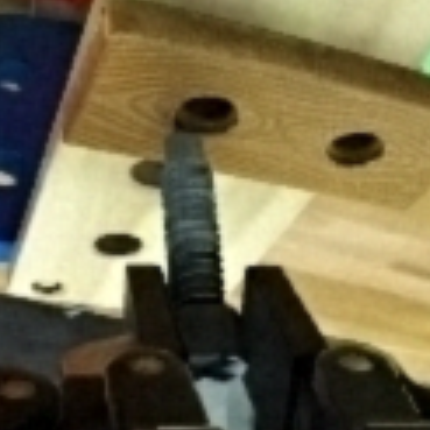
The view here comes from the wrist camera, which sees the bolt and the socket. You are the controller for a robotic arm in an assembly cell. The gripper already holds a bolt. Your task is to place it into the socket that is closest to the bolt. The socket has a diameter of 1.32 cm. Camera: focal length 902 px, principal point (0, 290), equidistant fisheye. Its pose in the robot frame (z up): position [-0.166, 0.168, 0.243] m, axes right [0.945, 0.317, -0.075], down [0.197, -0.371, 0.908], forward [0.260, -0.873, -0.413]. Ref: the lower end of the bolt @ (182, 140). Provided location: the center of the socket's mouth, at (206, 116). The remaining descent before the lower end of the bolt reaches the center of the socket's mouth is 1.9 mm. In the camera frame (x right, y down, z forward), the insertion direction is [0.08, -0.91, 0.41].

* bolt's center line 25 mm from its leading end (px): (192, 243)
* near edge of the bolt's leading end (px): (182, 129)
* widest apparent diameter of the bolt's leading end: 39 px
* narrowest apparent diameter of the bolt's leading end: 22 px
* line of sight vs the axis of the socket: 54 degrees
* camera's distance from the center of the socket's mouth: 19.0 cm
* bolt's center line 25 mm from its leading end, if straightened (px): (185, 244)
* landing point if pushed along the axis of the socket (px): (182, 133)
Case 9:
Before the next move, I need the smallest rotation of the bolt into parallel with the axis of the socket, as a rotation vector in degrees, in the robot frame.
[2, -2, 0]
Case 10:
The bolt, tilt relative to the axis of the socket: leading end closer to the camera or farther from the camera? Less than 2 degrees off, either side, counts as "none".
none
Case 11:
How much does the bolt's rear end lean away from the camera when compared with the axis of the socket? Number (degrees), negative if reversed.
-1
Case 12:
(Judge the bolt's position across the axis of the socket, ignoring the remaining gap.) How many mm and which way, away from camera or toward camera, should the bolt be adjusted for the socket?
5.8 mm toward the camera.
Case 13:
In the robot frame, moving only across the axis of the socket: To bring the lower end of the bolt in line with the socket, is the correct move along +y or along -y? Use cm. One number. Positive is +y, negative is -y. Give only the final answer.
0.77
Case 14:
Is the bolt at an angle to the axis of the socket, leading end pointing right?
no
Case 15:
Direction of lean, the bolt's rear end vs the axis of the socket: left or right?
right
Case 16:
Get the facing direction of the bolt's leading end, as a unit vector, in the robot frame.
[-0.04, -0.04, -1.00]
